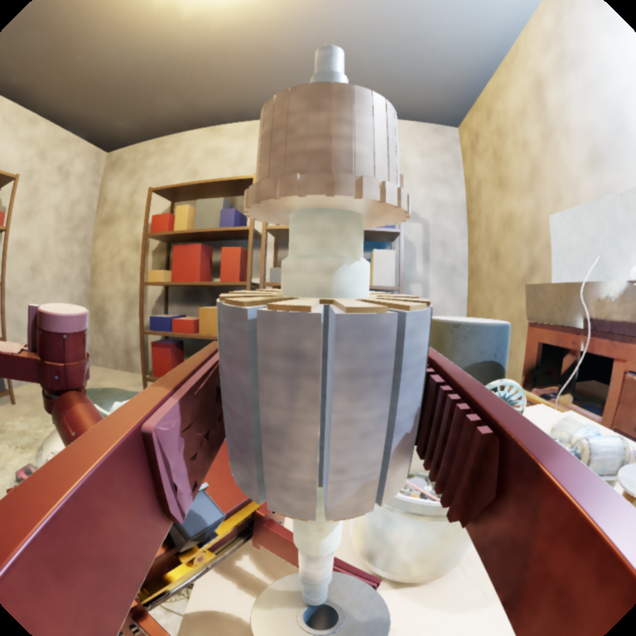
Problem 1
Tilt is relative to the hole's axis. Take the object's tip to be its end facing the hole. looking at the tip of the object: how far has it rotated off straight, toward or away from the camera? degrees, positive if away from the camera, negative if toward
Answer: +5°
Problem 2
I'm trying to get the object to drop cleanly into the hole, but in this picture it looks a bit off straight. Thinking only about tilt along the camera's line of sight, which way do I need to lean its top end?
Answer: Away from the camera
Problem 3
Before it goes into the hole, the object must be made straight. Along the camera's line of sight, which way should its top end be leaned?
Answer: Away from the camera
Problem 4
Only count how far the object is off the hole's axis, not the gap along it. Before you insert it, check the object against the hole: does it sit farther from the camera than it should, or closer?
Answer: Farther
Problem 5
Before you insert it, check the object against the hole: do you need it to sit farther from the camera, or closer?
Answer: Closer
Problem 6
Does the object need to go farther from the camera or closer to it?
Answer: Closer to the camera, by 9.7 mm.
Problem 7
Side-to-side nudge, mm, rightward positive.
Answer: 3.2 mm
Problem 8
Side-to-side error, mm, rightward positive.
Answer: -3.2 mm
